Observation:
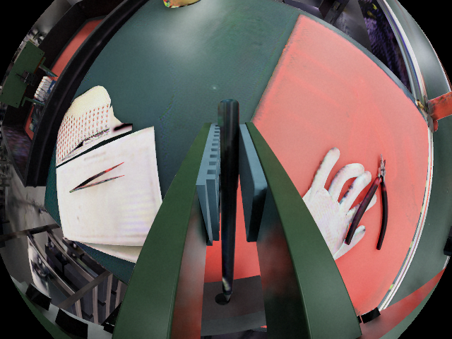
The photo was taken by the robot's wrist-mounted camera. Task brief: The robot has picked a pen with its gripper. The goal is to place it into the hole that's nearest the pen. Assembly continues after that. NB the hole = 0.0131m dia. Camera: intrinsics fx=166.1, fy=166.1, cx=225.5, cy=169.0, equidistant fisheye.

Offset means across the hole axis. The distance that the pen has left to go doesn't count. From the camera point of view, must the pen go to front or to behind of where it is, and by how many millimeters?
To behind, 3 mm
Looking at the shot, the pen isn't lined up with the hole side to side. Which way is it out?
Right
